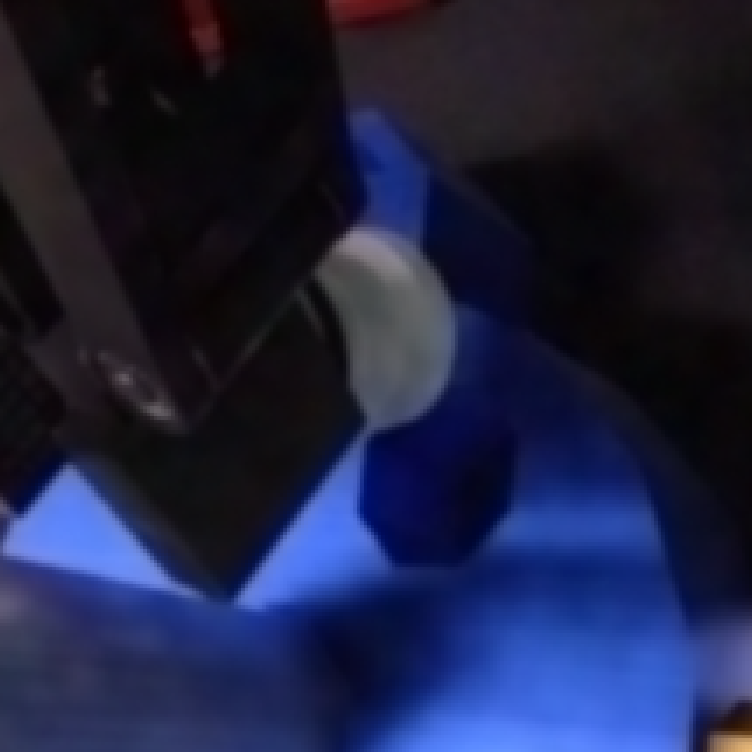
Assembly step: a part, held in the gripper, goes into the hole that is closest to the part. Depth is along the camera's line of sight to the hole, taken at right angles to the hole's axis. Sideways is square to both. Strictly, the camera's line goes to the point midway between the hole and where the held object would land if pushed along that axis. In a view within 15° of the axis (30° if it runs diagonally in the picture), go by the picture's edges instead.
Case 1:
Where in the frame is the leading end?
(387,325)

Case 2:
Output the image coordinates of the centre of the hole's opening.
(434,475)

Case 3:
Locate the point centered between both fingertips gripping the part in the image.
(150,462)

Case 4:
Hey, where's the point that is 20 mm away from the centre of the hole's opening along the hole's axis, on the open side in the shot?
(311,426)

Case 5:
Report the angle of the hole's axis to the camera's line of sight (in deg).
36°

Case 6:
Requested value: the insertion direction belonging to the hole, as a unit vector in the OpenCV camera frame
[0.54, 0.15, 0.83]

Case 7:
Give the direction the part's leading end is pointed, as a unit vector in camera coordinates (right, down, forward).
[0.61, -0.30, 0.73]

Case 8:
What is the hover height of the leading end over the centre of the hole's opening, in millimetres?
13.0 mm

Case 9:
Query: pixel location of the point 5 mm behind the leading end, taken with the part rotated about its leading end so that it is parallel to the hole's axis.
(355,308)

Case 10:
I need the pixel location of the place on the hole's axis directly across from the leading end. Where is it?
(357,445)

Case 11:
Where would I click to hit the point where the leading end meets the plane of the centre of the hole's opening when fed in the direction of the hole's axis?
(462,365)

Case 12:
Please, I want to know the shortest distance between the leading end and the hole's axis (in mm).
11.6 mm
